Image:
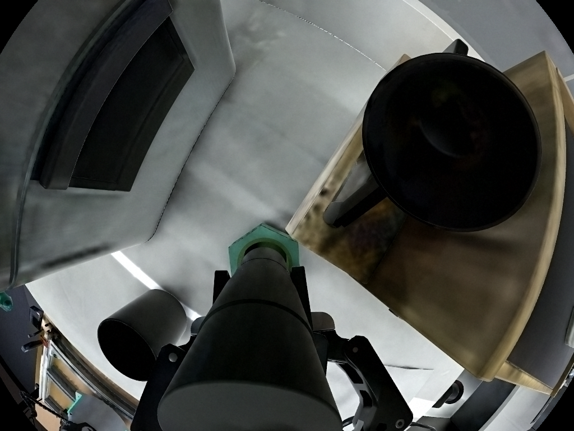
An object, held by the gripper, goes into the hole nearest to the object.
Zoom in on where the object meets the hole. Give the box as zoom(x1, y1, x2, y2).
zoom(150, 200, 350, 400)
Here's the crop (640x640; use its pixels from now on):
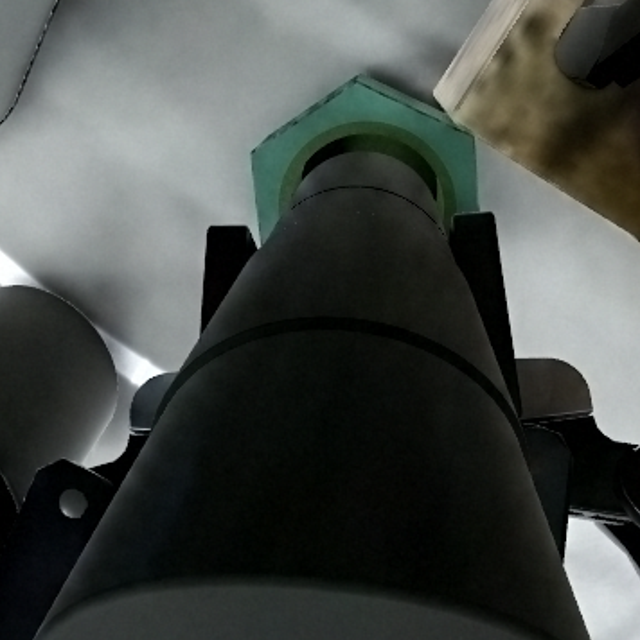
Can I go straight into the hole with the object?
Yes. It's lined up and straight, so slide it straight in.
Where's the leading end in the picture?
(363, 224)
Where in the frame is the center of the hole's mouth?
(367, 209)
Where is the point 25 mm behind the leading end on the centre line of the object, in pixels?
(360, 251)
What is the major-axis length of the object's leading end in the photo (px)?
149
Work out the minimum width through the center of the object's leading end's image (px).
142
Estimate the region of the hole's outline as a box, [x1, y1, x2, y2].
[290, 133, 444, 280]
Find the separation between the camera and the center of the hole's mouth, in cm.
19.5 cm
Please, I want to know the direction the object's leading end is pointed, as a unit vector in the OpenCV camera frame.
[-0.08, 0.00, 1.00]
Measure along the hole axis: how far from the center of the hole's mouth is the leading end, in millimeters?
Unclear from nearly end-on: about 2 to 22 mm. A side view would help.
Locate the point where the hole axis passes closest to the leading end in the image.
(366, 220)
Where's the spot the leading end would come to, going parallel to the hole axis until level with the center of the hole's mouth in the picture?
(364, 212)
